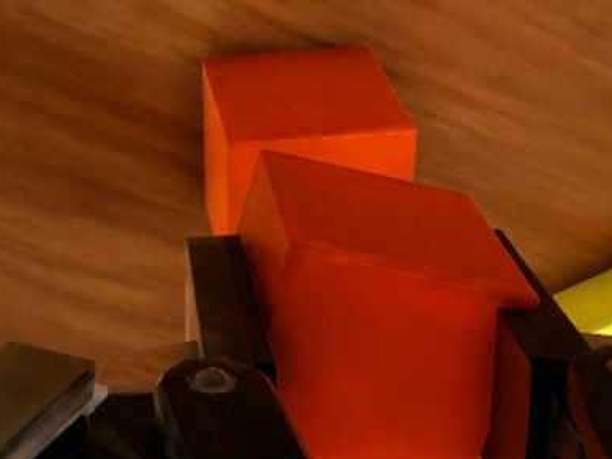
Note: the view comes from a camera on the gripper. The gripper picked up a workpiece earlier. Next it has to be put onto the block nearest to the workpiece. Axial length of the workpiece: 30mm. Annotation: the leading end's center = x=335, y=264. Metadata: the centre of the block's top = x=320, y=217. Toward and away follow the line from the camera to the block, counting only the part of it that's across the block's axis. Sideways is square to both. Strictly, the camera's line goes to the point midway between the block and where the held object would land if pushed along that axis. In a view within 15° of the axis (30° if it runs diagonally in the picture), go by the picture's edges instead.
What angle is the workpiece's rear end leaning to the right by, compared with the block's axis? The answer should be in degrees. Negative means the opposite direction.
0
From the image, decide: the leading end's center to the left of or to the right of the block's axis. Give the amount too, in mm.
0.5 mm left
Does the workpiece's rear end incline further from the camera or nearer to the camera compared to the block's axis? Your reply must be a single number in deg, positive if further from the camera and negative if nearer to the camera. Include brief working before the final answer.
If it were straight, the workpiece would be seen about 38° from end-on
It's seen about 28° from end-on
Its rear end leans 38 - 28 = 10° nearer to the camera, so its leading end points further from the camera
=> -10
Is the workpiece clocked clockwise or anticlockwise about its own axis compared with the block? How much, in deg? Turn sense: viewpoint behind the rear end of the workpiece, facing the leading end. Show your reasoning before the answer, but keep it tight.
Across its leading end, its midline runs from x=232, y=241 to x=437, y=286
Matched to the block, that would run from x=228, y=269 to x=442, y=258
So it's rolled about 17° clockwise
=> 17 degrees clockwise
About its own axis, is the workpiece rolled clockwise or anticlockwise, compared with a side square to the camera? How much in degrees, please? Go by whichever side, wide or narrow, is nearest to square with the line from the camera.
35 degrees clockwise
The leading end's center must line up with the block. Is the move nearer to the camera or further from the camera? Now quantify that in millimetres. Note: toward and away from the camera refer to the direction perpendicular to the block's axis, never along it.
8.2 mm further
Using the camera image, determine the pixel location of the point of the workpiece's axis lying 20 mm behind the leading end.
x=362, y=336
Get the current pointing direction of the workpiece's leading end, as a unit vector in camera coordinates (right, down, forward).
[0.03, -0.34, 0.94]
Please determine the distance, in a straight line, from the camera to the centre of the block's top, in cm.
20.3 cm
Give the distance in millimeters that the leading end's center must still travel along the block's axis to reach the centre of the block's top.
22.8 mm
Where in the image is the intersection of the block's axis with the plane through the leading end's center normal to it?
x=355, y=306
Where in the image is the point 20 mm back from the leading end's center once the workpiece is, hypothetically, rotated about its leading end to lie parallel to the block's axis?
x=371, y=357
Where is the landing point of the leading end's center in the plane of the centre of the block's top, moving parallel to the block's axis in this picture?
x=301, y=178
